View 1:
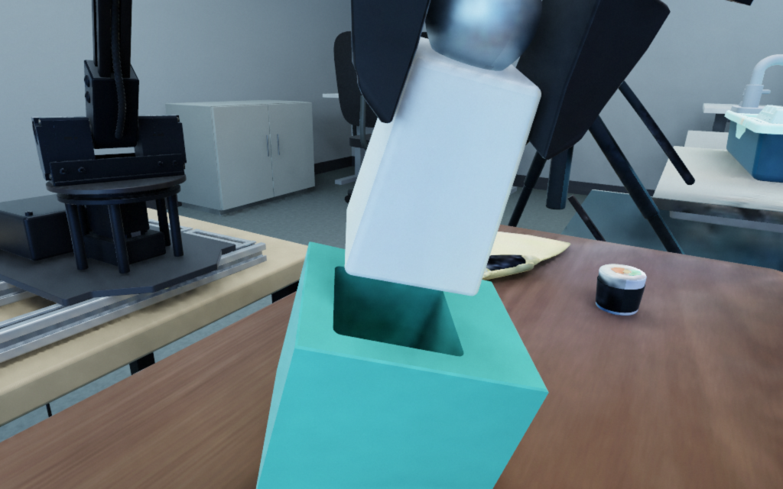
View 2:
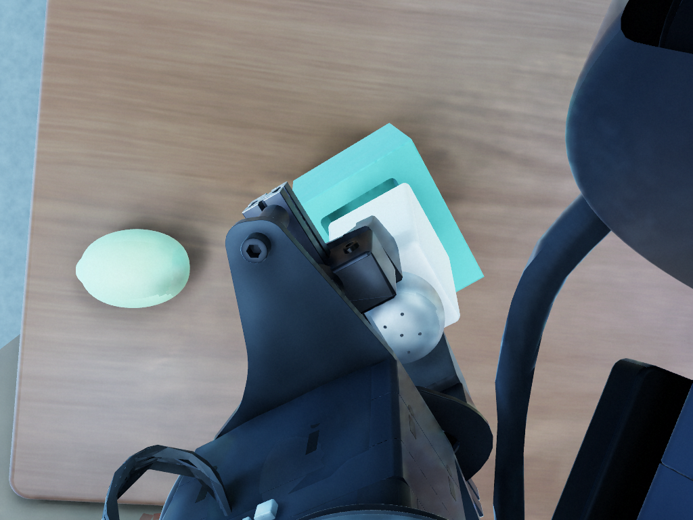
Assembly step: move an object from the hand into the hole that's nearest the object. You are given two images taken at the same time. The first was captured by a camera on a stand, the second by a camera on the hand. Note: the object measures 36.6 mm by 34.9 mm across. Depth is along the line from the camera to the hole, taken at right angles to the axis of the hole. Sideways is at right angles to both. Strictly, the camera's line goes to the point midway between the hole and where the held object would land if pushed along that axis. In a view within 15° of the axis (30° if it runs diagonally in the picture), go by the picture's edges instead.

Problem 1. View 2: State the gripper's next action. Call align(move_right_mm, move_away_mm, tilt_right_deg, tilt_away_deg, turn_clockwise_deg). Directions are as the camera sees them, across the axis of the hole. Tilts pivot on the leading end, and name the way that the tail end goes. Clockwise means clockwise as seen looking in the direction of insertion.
align(-3.0, 1.9, 6, 2, 0)
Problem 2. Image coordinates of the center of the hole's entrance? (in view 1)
(394, 307)
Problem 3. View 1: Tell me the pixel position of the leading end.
(406, 251)
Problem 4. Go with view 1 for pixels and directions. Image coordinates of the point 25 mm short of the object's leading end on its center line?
(432, 174)
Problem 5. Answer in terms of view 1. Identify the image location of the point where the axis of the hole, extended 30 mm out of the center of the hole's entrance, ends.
(426, 219)
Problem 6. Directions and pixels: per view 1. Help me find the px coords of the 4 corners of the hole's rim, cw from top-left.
(334, 264), (442, 287), (465, 357), (332, 333)
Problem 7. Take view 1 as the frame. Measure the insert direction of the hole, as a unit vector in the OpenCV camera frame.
[-0.29, 0.86, 0.42]
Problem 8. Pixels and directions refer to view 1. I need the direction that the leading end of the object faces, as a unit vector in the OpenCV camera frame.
[-0.26, 0.82, 0.51]
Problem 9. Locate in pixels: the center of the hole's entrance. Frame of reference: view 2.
(377, 235)
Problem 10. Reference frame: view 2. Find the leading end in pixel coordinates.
(389, 242)
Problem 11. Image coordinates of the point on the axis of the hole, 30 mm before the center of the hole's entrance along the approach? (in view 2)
(388, 260)
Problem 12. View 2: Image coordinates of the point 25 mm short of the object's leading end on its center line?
(392, 266)
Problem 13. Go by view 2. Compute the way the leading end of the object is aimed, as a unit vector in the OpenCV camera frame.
[0.03, -0.36, 0.93]
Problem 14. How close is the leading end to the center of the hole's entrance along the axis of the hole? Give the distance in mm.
18 mm
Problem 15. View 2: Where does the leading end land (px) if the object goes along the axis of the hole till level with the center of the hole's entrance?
(382, 228)
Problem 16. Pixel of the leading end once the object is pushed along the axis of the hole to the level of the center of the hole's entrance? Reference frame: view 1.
(389, 300)
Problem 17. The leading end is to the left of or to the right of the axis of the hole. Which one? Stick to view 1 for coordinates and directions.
left
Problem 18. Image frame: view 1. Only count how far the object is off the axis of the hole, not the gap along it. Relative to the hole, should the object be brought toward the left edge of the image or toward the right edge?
It should be brought toward the right edge.
